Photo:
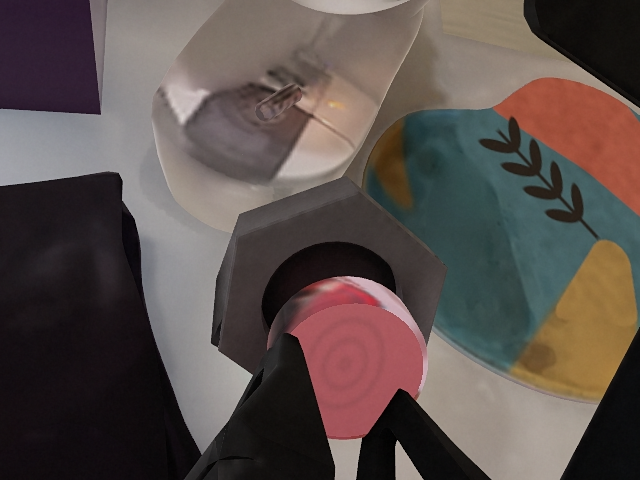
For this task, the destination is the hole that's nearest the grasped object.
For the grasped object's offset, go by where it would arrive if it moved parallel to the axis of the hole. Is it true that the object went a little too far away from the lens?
Yes
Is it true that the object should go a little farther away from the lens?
No
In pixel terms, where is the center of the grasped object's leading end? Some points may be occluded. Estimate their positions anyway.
(341, 343)
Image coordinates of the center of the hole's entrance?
(333, 309)
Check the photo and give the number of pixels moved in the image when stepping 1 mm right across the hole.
3.0
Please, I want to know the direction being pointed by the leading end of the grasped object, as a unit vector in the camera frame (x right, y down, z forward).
[-0.10, -0.29, 0.95]
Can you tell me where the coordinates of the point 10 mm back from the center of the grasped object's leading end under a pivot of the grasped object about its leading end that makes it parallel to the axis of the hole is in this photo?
(346, 358)
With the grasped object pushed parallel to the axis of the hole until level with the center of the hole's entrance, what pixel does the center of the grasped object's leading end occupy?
(336, 327)
